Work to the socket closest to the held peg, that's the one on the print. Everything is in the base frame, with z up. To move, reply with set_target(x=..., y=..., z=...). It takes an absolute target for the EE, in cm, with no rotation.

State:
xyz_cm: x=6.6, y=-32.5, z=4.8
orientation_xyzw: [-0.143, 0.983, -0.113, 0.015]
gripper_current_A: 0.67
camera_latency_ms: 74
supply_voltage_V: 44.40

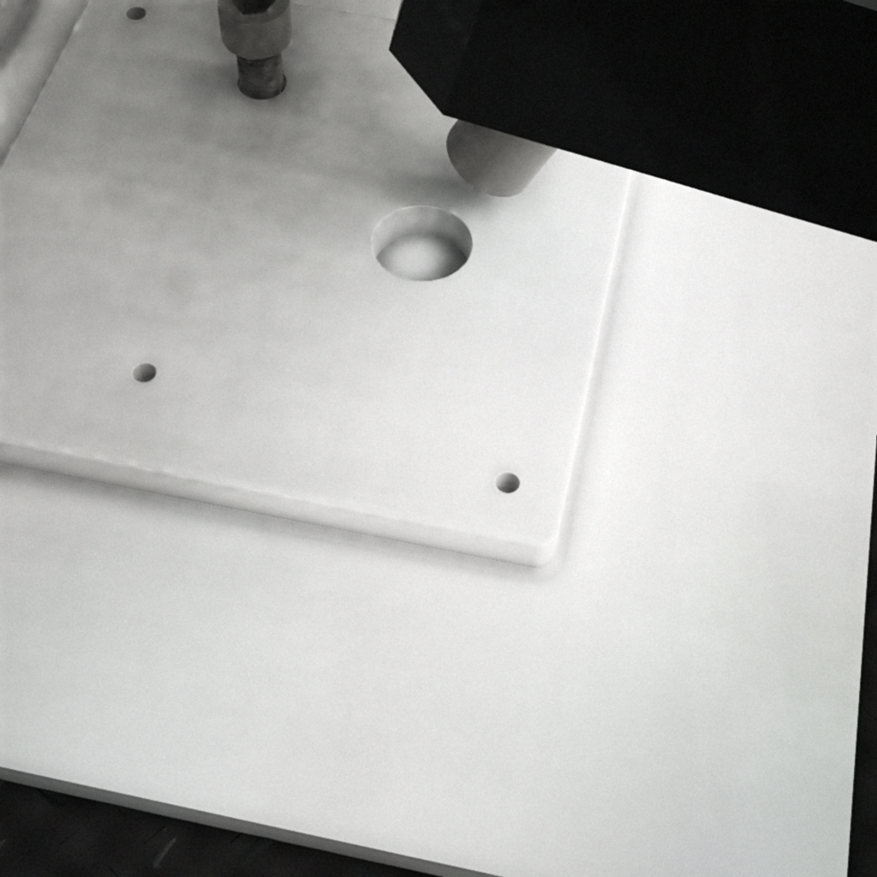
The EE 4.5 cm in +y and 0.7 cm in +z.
set_target(x=6.6, y=-28.0, z=5.5)
